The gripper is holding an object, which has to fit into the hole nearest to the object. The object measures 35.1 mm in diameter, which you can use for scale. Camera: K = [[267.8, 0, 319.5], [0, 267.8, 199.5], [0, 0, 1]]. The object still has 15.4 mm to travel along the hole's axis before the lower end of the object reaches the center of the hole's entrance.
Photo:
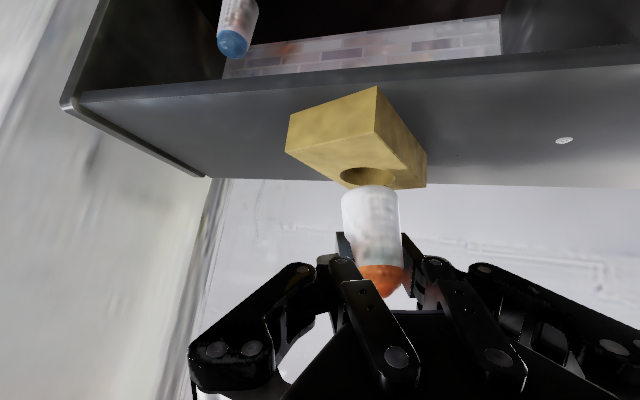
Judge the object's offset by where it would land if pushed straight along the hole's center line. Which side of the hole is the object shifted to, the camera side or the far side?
The camera side, 7 mm.

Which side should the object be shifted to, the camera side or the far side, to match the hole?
The far side, 7 mm.

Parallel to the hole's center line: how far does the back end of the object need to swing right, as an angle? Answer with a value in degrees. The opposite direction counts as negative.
-8.2

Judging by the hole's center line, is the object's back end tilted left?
no

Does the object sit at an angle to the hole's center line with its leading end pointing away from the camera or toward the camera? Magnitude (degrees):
away, 12.3°
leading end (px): (368,197)
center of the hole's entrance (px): (366,177)
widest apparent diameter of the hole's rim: 56 px
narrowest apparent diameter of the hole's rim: 19 px
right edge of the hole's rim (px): (394,179)
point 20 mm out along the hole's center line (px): (364,206)
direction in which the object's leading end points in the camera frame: [0.00, -0.89, 0.46]
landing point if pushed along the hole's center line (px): (370,174)
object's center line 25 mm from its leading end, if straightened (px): (365,236)
